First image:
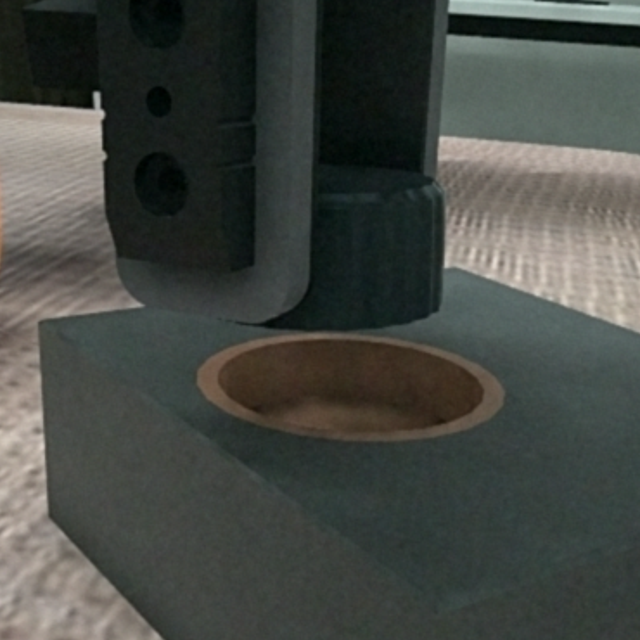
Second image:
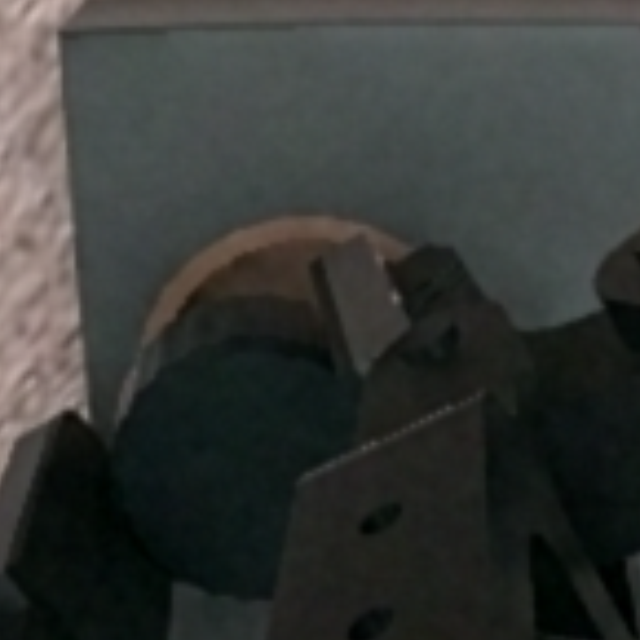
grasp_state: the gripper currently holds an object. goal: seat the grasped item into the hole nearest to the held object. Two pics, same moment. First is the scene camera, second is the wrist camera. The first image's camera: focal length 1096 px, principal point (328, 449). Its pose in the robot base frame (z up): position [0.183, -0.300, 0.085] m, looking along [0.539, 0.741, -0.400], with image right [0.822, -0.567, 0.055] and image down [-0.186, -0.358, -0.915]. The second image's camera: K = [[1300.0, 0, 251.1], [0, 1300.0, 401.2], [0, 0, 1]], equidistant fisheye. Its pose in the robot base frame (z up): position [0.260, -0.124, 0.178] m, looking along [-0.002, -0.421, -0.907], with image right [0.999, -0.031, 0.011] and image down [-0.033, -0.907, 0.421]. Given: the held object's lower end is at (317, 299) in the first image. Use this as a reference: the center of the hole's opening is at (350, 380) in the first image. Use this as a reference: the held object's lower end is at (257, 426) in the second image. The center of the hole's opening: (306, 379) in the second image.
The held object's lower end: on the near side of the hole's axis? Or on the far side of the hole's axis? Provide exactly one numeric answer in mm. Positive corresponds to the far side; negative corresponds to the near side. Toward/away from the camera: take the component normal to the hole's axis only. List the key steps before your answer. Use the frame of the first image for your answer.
The first image: leading end at (317, 299), hole at (350, 380)
The second image: leading end at (257, 426), hole at (306, 379)
Let g be the gap along the axis, d the offset away from the first image's camera, and s the offset to the right in the first image
s ≈ -5.0 mm
In the first image it looks 9.9 mm out along the axis: 0.94 g + 0.34 d + 0.01 s = 9.9
In the second image it looks 4.5 mm out along the axis: 0.41 g - 0.68 d + 0.61 s = 4.5
Solving: g = 12.0 mm, d = -3.9 mm
Final answer: -3.9
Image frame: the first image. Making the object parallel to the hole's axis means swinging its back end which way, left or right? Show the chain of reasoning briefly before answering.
Leading end at (317, 299)
10 mm back along its center line: (318, 220)
If it were straight, that would be at (321, 221)
The difference has a component of 3.2 px left
At about 8.09 px/mm, that's 3.2 / 8.09 = 0.4 mm
Its back end leans asin(0.4 / 10) = 2° that way, so its leading end points right
Final answer: Right
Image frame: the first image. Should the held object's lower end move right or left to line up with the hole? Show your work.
Leading end at (317, 299), hole at (350, 380)
Gap along the axis ≈ 12.0 mm
Pushed straight in, it lands at (313, 388)
Its miss has a component of 37.2 px left
Scale that way ≈ 7.52 px/mm
Offset = 37.2 / 7.52 = 4.9 mm
Final answer: Right
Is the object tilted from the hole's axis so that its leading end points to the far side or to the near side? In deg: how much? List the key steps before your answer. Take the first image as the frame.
Leading end at (317, 299)
10 mm back along its center line: (318, 220)
If it were straight, that would be at (321, 221)
The difference has a component of 0.8 px to the far side
At about 1.7 px/mm, that's 0.8 / 1.7 = 0.5 mm
Its back end leans asin(0.5 / 10) = 3° that way, so its leading end points to the near side
Final answer: Near side, 3 deg
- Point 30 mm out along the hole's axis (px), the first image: (366, 152)
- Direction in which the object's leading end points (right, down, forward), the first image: [-0.02, 0.93, 0.36]
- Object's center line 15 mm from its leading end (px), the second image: (258, 481)
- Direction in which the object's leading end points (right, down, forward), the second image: [0.00, -0.36, 0.93]
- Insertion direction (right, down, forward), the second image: [-0.01, -0.42, 0.91]
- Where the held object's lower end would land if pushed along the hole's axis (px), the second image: (255, 382)
